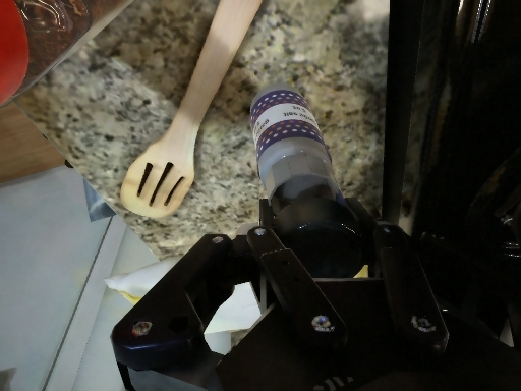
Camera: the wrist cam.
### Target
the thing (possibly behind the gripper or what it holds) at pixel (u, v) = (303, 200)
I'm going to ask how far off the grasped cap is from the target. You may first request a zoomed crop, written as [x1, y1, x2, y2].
[220, 140, 380, 300]
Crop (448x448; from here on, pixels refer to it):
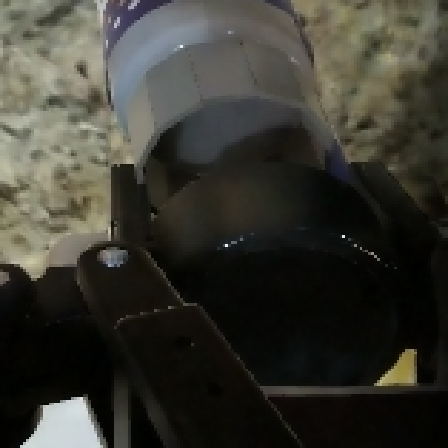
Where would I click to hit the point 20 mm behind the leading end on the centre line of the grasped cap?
(279, 329)
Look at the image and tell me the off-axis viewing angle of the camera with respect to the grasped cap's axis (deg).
40.7°
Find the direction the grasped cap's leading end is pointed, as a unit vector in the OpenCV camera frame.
[-0.02, -0.53, 0.85]
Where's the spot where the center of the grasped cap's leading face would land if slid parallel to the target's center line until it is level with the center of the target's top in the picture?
(244, 202)
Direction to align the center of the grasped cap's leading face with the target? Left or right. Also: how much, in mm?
0 mm
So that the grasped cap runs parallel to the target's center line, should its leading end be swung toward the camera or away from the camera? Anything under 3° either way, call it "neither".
Toward
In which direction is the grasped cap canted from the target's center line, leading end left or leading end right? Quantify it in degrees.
Right, 0.6°
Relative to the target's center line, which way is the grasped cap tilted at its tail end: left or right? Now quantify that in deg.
Left, 0.6°
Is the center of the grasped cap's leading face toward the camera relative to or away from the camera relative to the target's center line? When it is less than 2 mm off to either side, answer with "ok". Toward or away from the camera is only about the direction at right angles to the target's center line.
Away
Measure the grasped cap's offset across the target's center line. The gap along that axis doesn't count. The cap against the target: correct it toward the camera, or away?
toward the camera
